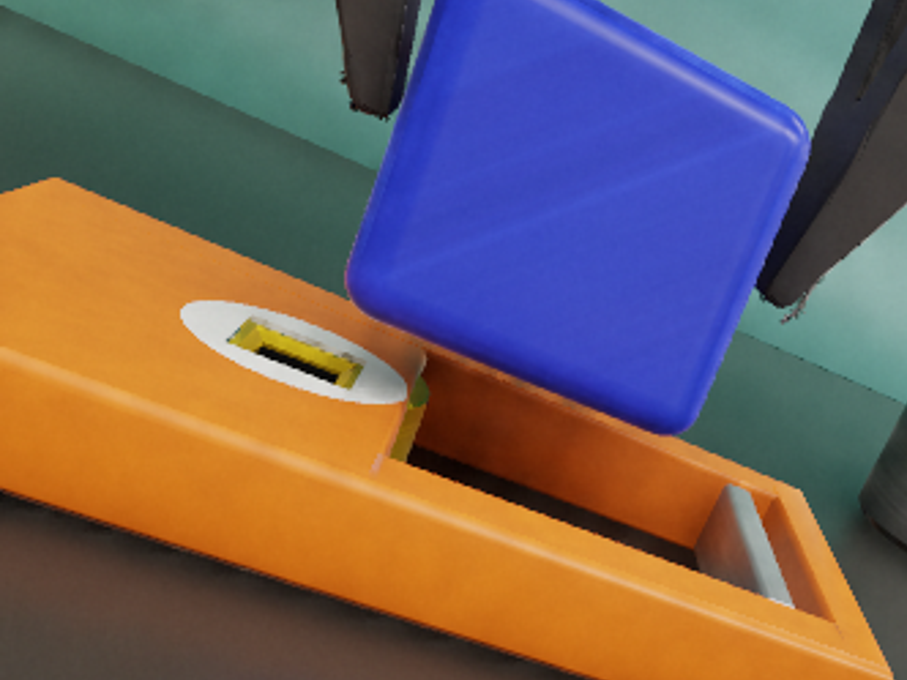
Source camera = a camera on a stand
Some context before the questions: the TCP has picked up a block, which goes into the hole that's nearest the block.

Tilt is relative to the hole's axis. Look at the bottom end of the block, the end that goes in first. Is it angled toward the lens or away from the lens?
toward
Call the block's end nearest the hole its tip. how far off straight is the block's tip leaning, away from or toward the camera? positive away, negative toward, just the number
-4°
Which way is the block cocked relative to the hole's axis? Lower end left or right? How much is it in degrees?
Right, 1 deg
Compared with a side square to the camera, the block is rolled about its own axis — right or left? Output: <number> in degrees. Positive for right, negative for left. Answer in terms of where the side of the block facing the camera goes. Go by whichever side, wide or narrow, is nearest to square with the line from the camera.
3
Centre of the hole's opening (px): (619, 478)
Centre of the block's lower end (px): (520, 355)
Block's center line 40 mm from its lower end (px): (639, 44)
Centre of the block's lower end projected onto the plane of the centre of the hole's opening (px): (495, 417)
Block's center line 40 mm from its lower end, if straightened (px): (644, 45)
